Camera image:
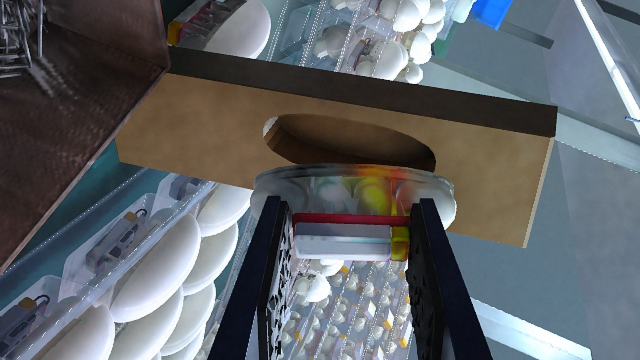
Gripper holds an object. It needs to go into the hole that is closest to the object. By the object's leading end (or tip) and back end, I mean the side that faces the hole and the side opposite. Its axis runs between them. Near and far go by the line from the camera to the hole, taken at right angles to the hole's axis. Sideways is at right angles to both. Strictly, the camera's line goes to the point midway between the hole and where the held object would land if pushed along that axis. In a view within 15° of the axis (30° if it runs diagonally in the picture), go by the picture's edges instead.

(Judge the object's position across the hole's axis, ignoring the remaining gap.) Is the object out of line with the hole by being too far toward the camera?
Yes
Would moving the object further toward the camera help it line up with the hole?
No
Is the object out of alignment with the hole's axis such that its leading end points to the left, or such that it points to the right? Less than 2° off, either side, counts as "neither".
left
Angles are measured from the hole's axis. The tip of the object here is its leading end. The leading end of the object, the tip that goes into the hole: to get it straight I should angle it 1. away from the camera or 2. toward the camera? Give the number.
1
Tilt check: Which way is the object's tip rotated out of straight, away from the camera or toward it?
The tip is rotated 3.6° toward the camera.
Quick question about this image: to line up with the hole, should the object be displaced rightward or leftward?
It should be displaced leftward.
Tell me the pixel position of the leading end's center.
[352, 188]
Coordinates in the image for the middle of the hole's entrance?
[346, 148]
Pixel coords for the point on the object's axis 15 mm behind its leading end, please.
[351, 227]
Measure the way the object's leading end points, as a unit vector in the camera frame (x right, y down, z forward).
[0.06, -0.72, 0.69]
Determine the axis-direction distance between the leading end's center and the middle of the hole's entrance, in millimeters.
31.2
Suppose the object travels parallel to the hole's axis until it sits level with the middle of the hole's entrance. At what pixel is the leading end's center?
[379, 135]
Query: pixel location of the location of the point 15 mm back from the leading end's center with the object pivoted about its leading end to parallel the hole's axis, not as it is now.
[337, 219]
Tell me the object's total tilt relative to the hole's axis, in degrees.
17.8
